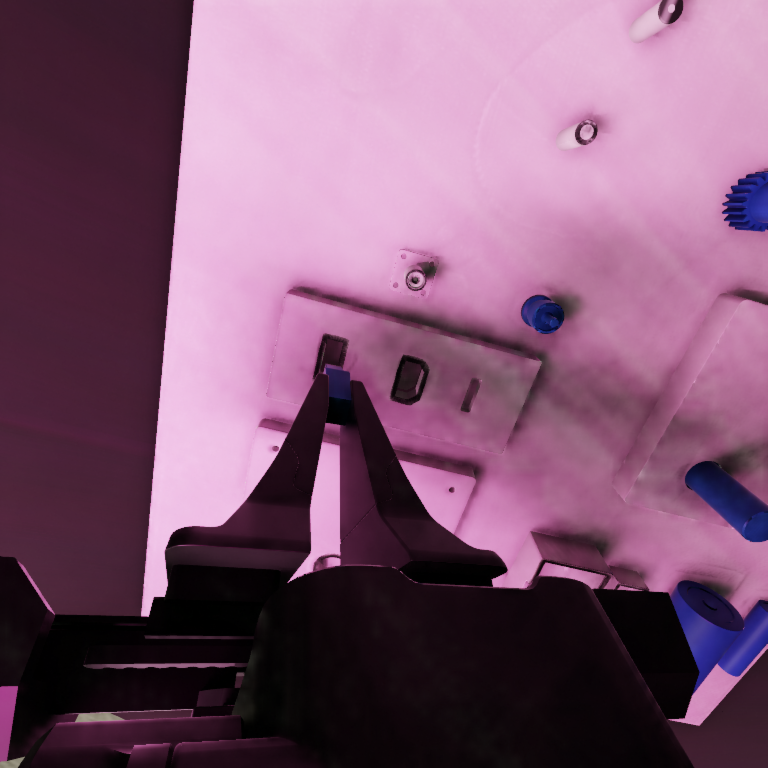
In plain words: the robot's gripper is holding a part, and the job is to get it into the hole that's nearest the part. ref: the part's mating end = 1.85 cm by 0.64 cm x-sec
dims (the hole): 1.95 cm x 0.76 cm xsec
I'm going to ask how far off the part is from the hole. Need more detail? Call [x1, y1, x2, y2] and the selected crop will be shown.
[260, 320, 390, 450]
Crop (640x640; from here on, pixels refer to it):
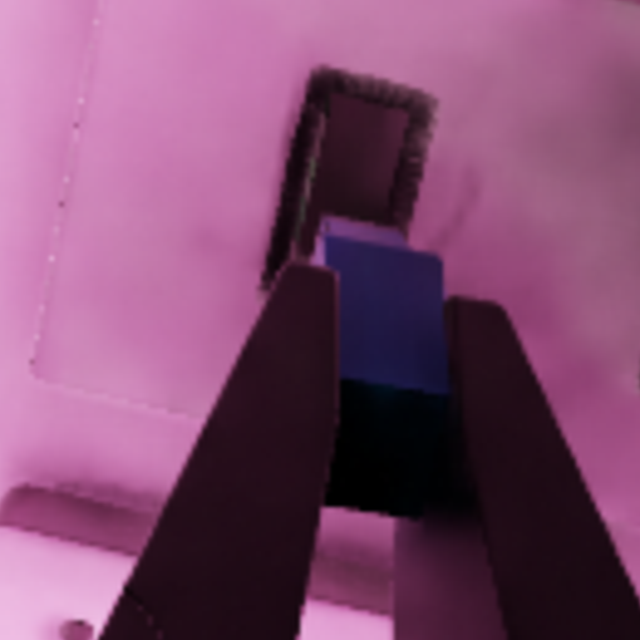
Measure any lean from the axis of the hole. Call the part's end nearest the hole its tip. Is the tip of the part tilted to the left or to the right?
The tip is tilted to the left.
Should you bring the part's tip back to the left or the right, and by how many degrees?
The right, 11°
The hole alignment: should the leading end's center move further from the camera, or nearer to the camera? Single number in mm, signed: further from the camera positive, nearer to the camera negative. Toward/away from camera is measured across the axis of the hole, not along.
-3
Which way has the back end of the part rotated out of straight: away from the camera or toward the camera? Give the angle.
Toward the camera, 8°
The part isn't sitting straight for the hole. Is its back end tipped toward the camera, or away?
Toward
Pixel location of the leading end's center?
x=336, y=327
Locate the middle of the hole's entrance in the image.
x=344, y=201
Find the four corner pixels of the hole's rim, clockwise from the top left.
x=326, y=90, x=410, y=112, x=362, y=308, x=281, y=287
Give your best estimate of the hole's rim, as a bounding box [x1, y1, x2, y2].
[281, 90, 410, 308]
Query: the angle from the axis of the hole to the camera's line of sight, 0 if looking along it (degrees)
21 degrees
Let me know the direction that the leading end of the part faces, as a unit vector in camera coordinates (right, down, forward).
[-0.22, -0.32, 0.92]
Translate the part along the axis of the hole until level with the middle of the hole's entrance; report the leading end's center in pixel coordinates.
x=363, y=241
